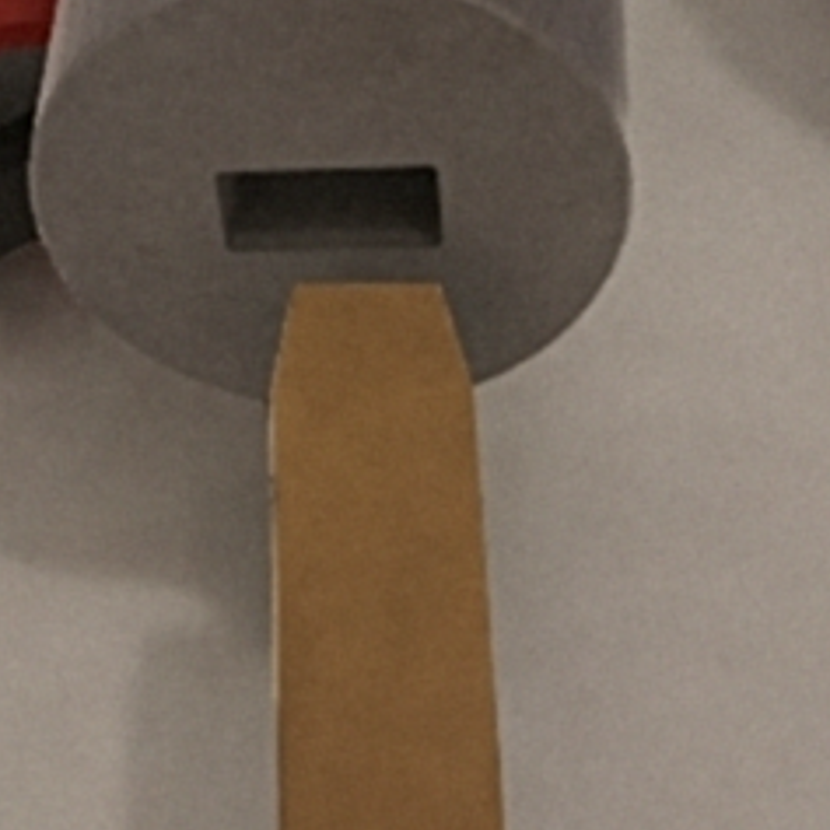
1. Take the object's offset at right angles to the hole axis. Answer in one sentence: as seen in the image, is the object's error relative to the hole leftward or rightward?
Its error is rightward.

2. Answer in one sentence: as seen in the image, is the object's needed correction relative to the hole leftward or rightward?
Its needed correction is leftward.

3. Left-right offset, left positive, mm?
-3 mm

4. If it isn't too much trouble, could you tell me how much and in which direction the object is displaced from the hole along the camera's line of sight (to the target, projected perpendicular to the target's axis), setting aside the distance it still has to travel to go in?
5 mm toward the camera

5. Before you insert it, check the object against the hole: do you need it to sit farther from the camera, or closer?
Farther

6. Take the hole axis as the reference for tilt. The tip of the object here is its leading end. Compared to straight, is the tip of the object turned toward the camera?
Yes

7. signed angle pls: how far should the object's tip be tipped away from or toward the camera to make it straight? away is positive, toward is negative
+7.3°

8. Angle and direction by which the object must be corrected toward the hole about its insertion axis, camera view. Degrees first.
6.3° counterclockwise

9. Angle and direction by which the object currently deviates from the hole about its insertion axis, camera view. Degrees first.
6.3° clockwise

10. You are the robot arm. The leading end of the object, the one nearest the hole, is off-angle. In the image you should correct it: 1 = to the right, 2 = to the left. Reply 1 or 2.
1
